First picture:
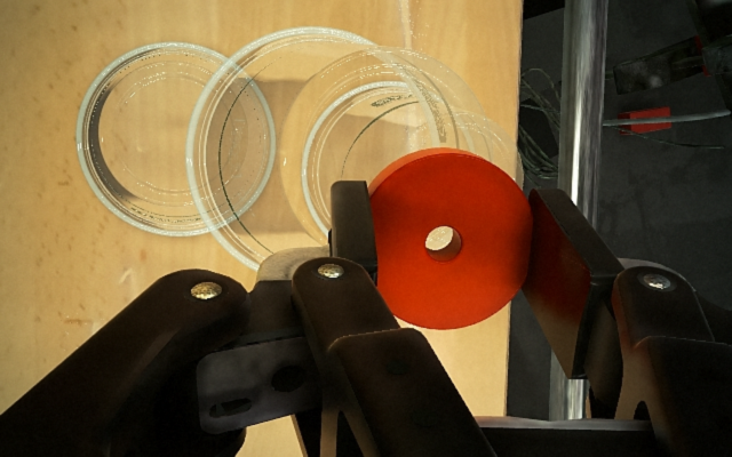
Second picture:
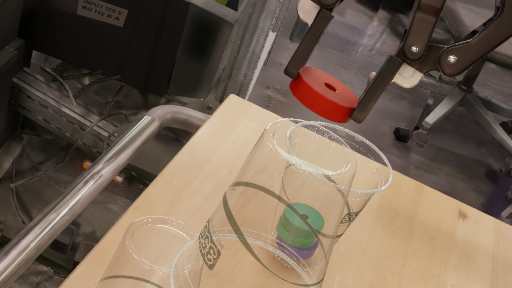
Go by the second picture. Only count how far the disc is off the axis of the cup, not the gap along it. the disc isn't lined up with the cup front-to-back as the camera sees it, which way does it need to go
forward, toward the camera
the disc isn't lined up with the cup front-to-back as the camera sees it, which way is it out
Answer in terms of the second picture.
back, away from the camera
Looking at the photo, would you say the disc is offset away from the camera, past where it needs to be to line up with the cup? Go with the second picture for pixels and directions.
Yes
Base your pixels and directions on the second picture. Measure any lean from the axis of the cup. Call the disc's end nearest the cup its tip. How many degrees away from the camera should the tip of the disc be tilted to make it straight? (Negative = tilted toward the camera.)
8°
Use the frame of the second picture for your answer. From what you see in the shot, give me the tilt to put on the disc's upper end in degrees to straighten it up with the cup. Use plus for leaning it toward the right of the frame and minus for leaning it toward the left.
-8°
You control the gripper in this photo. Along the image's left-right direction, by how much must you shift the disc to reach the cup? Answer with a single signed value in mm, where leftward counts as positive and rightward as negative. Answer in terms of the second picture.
-5.7 mm
